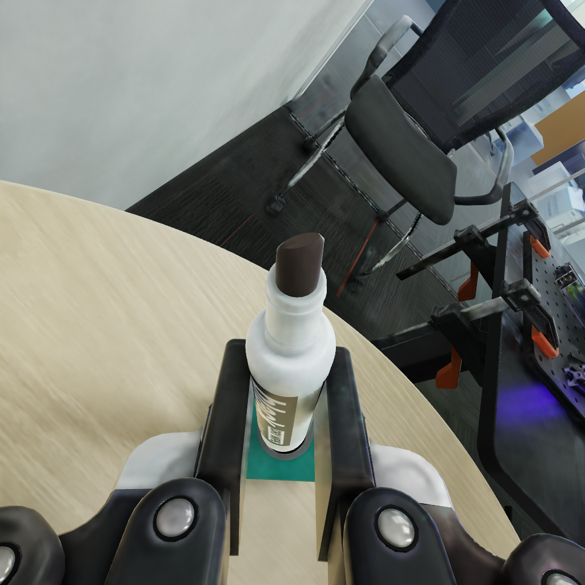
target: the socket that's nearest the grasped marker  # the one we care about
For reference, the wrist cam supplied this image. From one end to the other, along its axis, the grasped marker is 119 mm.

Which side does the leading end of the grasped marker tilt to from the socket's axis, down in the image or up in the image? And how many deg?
Down, 7°
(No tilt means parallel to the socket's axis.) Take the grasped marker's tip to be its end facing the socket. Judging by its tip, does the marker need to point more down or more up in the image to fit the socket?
up
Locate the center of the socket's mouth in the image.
(285, 429)
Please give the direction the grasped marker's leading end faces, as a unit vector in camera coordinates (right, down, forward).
[-0.04, 0.50, 0.86]
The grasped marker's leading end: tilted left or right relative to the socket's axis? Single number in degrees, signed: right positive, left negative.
-1
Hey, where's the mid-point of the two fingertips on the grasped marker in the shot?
(287, 372)
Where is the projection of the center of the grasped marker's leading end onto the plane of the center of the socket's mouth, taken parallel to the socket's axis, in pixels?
(283, 428)
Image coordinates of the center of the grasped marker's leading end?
(283, 426)
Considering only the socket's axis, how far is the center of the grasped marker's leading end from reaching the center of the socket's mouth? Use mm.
Hard to tell from nearly end-on: about 2 to 20 mm. A look from the side would settle it.
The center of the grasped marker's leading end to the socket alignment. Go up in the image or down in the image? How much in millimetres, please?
0 mm
